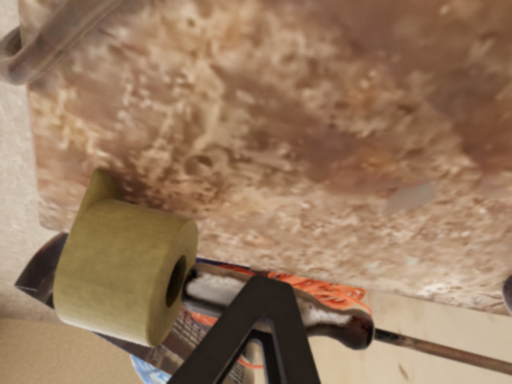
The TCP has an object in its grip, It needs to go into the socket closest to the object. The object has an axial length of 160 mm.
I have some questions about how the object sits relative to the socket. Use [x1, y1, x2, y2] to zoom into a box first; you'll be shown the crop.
[60, 114, 330, 384]
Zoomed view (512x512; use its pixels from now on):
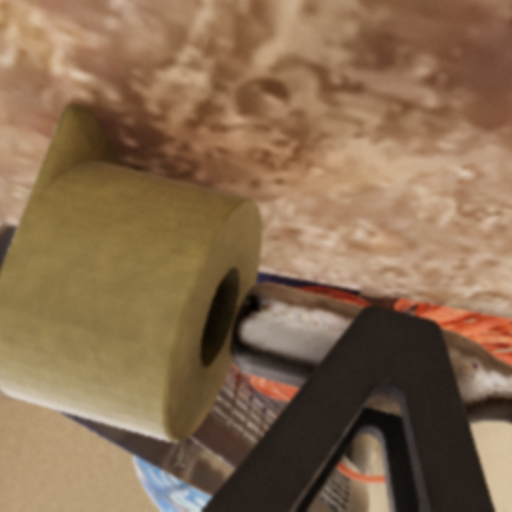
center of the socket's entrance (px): [221, 316]
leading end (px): [236, 320]
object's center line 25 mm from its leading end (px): [361, 353]
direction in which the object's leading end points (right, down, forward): [-0.97, -0.23, 0.08]
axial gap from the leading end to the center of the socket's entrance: 3 mm
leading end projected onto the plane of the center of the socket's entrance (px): [223, 317]
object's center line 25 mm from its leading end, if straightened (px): [360, 353]

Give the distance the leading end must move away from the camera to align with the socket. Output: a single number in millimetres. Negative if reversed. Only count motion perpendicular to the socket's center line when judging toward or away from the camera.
-2
